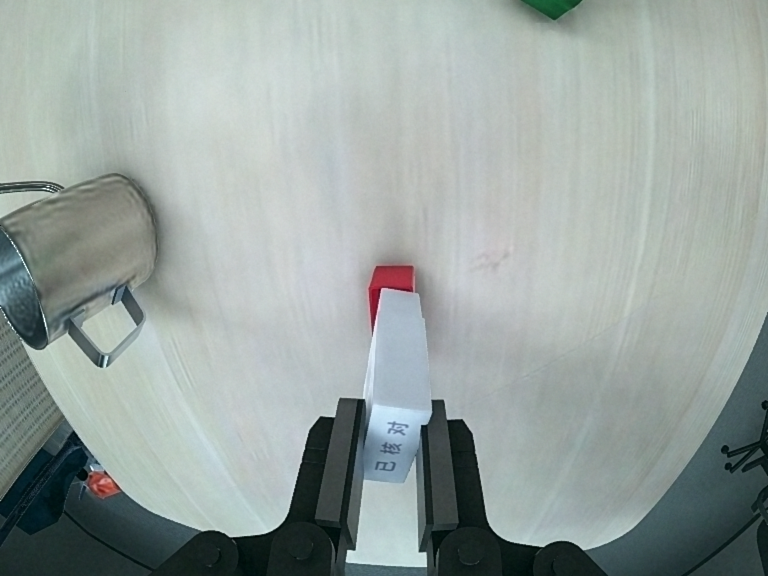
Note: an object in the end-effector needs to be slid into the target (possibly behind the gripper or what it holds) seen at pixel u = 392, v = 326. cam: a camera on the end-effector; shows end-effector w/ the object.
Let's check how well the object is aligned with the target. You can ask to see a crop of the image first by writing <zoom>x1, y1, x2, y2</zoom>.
<zoom>260, 210, 550, 500</zoom>
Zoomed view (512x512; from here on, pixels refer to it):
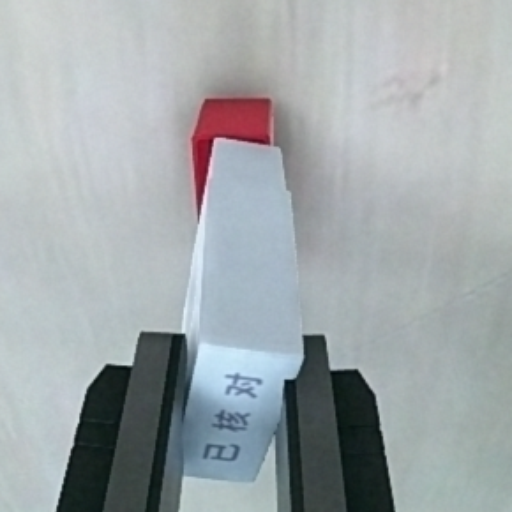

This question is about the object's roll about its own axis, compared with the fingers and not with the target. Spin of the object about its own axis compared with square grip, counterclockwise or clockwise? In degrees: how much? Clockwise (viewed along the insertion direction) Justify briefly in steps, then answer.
Across its leading end, its midline runs from x=202, y=202 to x=266, y=212
Square in the fingers, that would run from x=202, y=207 to x=266, y=208
So it's rolled about 10° clockwise
Answer: 10 degrees clockwise

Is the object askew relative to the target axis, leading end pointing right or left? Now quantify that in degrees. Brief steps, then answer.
Leading end at x=234, y=207
50 mm back along its center line: x=231, y=368
If it were straight, that would be at x=211, y=367
The difference has a component of 19.6 px right
At about 6.06 px/mm, that's 19.6 / 6.06 = 3.2 mm
Its tail end leans asin(3.2 / 50) = 4° that way, so its leading end points left
Answer: 4 degrees left

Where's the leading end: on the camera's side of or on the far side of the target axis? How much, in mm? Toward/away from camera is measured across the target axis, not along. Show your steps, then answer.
Leading end at x=234, y=207, target at x=233, y=206
Gap along the axis ≈ 0.9 mm
Pushed straight in, it lands at x=234, y=205
Its miss has a component of 0.3 px towards the camera
Scale that way ≈ 3.61 px/mm
Offset = 0.3 / 3.61 = 0.1 mm
Answer: 0.1 mm to the camera's side

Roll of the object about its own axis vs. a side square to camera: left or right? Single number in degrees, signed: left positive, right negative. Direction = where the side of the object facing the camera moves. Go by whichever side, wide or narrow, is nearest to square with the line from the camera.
-9

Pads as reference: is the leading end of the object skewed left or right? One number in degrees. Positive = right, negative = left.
-1

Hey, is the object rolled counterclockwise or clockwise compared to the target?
clockwise

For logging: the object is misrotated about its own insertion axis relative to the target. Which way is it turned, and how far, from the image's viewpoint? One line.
clockwise 12 degrees
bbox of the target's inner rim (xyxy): [195, 138, 267, 266]
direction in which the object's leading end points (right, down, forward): [0.03, -0.43, 0.90]
